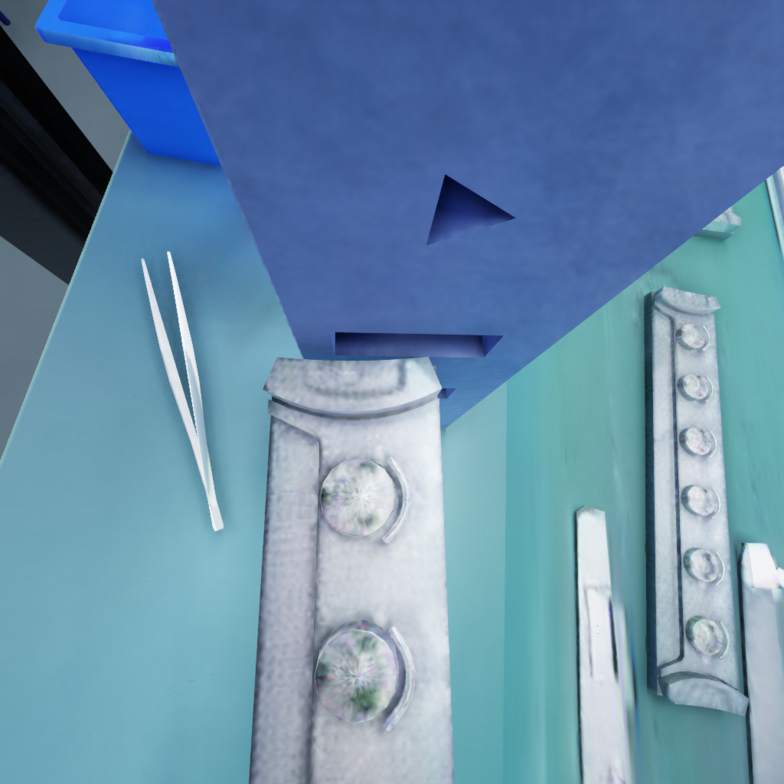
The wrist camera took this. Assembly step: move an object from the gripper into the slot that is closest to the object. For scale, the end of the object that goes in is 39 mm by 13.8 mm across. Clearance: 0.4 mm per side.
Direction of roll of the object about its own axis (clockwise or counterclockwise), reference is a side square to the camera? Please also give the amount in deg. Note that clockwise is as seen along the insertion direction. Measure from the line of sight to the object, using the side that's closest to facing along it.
4° counterclockwise

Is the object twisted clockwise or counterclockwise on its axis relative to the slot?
counterclockwise

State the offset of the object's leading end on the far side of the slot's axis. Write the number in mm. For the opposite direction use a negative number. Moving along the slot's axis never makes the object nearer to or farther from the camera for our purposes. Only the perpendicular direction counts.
-0.9

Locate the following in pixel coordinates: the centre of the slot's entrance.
(414, 346)

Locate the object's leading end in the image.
(355, 365)

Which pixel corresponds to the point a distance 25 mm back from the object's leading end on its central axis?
(354, 472)

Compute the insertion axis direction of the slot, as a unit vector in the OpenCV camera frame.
[-0.01, -0.96, 0.26]

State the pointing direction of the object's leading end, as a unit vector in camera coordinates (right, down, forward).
[-0.01, -0.98, 0.22]

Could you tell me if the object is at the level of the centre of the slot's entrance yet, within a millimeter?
no

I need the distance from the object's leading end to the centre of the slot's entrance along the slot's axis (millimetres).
5.3

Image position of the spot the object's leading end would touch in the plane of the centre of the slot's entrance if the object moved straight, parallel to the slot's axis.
(355, 345)
